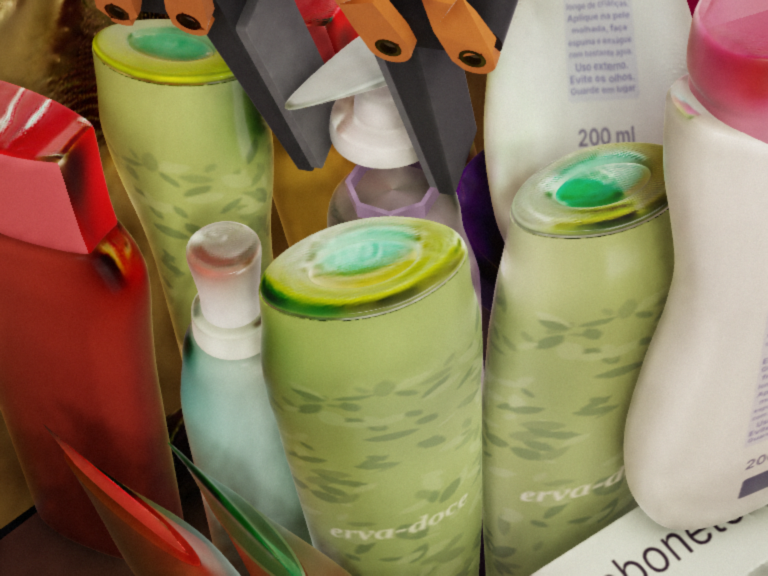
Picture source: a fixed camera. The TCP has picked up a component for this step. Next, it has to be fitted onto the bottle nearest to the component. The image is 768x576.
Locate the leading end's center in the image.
(387,132)

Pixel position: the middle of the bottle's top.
(392,180)

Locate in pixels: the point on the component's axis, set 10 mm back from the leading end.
(384,103)

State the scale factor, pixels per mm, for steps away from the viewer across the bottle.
2.6

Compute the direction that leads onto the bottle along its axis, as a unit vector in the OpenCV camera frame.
[0.09, 0.64, 0.76]

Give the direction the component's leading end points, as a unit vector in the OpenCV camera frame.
[0.07, 0.67, 0.74]

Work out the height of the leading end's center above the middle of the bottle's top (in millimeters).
17.0

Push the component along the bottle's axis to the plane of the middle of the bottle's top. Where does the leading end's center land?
(392,176)

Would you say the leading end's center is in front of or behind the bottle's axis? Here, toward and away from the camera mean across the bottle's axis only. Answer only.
behind

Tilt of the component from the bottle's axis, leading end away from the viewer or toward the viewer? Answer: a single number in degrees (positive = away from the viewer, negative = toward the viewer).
-2
